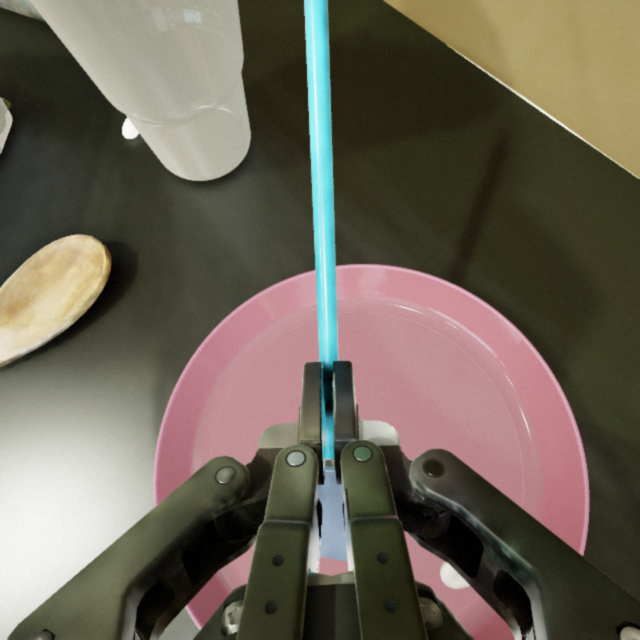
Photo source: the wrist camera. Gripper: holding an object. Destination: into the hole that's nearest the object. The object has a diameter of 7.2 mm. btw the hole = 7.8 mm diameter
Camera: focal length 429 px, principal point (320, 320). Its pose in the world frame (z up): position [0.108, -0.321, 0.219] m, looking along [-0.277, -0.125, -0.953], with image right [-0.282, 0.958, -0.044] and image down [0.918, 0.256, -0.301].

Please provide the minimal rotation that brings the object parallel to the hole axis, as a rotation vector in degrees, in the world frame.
[4, -12, 0]

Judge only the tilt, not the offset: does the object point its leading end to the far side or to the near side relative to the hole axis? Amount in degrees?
13° to the far side

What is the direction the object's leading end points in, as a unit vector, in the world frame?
[0.81, 0.25, -0.53]

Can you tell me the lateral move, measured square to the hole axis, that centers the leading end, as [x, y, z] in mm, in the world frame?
[1.0, 0.2, 2.9]

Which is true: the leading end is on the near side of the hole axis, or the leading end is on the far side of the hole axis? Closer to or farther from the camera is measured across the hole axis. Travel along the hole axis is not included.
Far side

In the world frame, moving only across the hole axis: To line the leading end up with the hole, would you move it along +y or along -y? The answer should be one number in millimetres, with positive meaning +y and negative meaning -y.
0.2

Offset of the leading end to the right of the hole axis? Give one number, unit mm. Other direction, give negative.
0.2

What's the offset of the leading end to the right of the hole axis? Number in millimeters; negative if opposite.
0.2

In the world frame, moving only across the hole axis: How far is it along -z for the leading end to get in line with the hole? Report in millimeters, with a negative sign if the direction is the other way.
-2.9

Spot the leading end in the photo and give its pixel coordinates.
(332, 455)

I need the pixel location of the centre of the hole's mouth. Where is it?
(332, 462)

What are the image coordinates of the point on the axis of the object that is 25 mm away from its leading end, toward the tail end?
(330, 396)

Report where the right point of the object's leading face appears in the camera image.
(341, 454)

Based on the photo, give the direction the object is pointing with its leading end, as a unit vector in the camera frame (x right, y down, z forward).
[0.04, 0.97, 0.25]

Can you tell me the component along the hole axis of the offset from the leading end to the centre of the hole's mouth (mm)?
2.0

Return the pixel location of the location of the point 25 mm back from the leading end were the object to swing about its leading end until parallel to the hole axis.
(330, 392)

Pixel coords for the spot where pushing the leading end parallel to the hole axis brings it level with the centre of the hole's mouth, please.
(332, 460)

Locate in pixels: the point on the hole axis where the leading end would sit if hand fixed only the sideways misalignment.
(332, 457)
